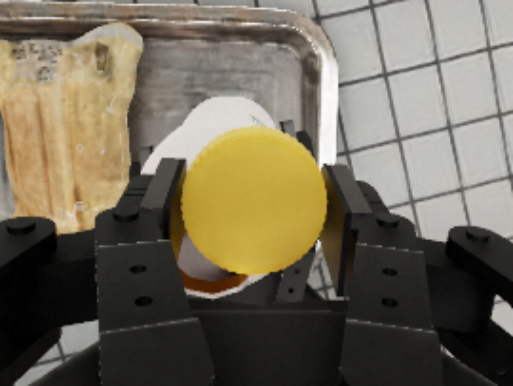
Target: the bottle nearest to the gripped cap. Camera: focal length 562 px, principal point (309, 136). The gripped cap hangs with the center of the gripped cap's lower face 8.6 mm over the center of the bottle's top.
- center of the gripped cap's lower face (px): (254, 194)
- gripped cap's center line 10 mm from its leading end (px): (255, 203)
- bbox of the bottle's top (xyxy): [154, 190, 267, 298]
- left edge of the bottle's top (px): (153, 242)
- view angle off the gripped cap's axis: 14°
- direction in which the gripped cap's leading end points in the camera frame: [-0.12, -0.14, 0.98]
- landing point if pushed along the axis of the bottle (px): (254, 187)
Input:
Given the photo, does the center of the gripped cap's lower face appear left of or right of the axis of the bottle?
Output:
right
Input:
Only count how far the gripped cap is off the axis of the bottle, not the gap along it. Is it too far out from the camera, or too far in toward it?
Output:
Too far in toward the camera, 19 mm.
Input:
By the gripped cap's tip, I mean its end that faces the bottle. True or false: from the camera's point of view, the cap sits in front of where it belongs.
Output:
True
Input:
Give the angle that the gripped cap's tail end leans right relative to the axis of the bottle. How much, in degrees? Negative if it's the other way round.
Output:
0
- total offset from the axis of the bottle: 22 mm
